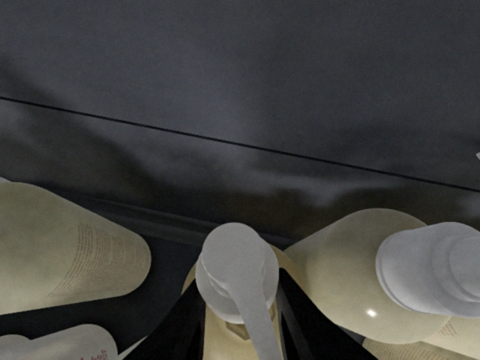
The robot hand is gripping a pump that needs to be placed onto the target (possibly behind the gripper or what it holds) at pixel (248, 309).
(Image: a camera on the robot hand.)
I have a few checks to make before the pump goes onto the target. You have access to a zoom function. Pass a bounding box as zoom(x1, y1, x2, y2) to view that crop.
zoom(160, 150, 370, 360)
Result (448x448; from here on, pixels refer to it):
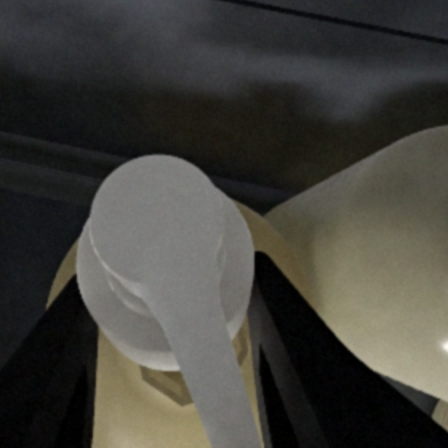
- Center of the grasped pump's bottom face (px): (171, 283)
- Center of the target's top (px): (190, 340)
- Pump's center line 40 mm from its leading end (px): (155, 215)
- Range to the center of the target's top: 13.8 cm

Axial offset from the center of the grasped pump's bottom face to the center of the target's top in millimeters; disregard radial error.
Unclear from nearly end-on: probably 11 to 26 mm. A look from the side would settle it.
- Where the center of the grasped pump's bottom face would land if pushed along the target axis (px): (168, 282)
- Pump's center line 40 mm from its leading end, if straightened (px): (180, 287)

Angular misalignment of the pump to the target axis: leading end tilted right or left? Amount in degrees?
Right, 5 degrees

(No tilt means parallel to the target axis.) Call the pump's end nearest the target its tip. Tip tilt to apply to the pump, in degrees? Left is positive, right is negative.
+5°

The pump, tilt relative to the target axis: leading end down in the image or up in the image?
Down

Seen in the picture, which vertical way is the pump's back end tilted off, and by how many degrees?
Up, 13°

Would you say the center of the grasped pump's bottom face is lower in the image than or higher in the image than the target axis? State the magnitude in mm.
Higher, 11.3 mm

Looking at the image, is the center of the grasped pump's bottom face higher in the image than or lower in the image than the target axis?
Higher
